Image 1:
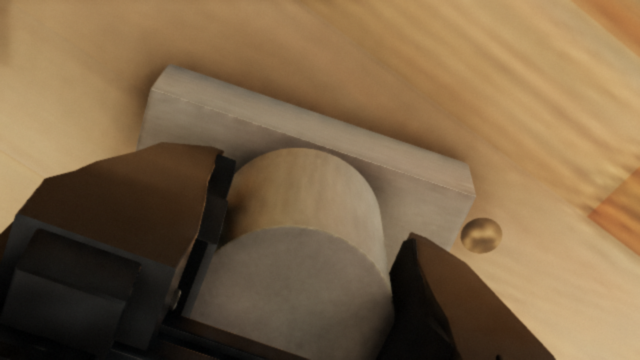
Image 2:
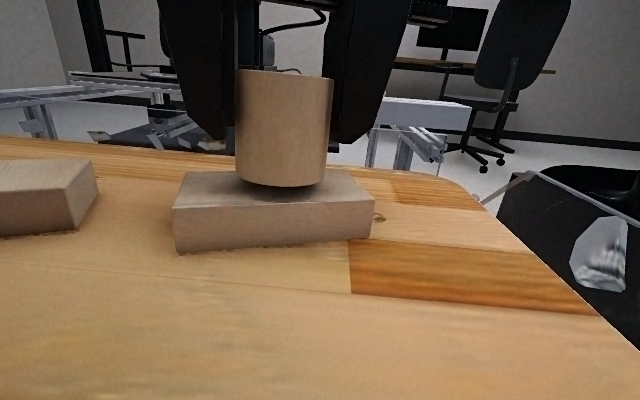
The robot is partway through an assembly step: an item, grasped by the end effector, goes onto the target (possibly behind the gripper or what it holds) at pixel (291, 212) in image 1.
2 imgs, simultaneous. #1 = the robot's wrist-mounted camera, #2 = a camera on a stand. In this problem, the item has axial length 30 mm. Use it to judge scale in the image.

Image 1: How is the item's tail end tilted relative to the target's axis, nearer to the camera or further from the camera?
nearer
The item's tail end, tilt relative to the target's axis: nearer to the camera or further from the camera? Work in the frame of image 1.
nearer
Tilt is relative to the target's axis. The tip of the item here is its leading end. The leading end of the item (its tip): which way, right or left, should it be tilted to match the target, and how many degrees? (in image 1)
Right, 2°
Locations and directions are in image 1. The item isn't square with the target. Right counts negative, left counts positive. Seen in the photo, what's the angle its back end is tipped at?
-2°
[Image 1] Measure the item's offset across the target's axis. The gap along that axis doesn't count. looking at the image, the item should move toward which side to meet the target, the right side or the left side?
the left side
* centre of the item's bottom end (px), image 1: (298, 224)
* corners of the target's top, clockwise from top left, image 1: (149, 87), (478, 196), (417, 322), (114, 227)
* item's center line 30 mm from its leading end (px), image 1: (290, 318)
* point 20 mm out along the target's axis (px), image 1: (280, 272)
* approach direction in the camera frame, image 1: [0.06, -0.43, 0.90]
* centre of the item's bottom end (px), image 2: (281, 172)
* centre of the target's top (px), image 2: (276, 184)
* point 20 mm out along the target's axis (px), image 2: (277, 124)
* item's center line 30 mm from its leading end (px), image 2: (285, 75)
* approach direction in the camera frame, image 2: [-0.08, 0.91, 0.42]
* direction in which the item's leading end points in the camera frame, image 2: [-0.09, 0.93, 0.35]
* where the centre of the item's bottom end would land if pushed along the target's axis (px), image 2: (280, 184)
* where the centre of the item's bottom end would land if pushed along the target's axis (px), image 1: (300, 213)
